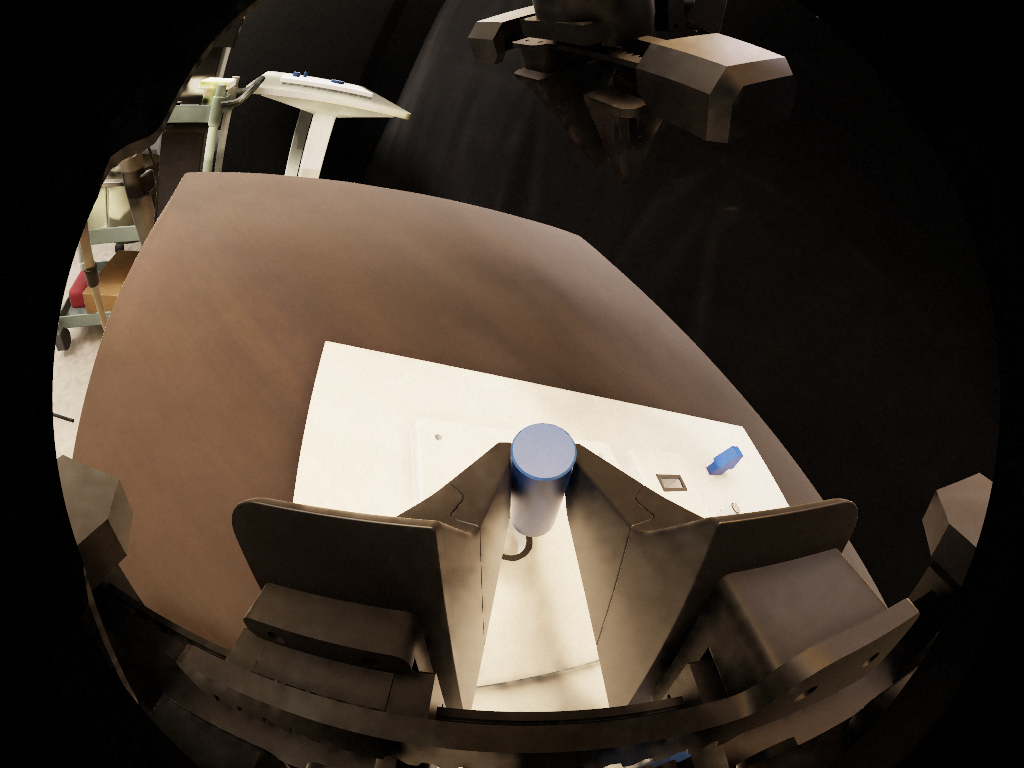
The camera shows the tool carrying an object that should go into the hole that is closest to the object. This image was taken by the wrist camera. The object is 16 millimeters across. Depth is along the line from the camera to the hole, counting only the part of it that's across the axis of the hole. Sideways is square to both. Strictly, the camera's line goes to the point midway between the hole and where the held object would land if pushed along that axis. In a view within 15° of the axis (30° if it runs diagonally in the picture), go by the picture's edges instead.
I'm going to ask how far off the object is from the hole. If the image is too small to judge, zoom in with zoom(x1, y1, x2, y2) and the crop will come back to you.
zoom(420, 330, 680, 590)
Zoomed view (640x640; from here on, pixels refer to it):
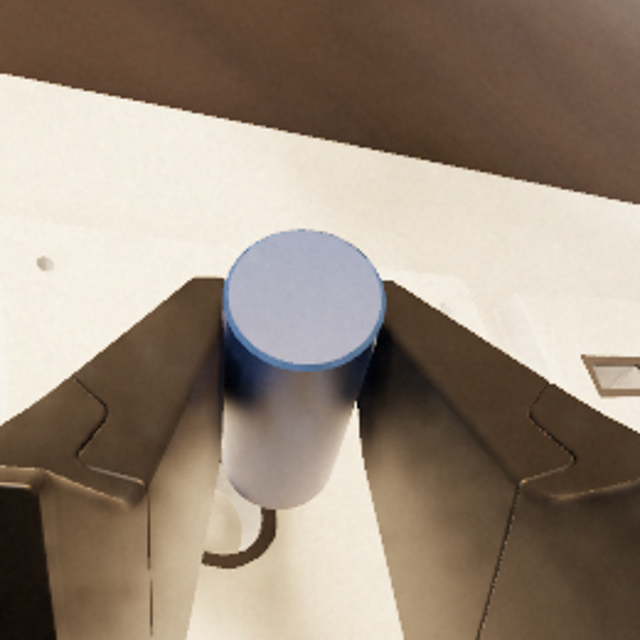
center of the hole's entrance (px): (215, 505)
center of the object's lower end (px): (278, 458)
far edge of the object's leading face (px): (312, 418)
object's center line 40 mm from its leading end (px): (298, 336)
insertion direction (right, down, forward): [-0.42, 0.69, 0.59]
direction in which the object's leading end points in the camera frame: [-0.01, 0.63, 0.78]
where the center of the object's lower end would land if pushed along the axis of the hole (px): (224, 508)
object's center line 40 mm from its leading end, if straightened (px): (437, 299)
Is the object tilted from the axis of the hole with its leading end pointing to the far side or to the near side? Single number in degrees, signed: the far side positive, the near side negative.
24
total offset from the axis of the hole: 2 mm
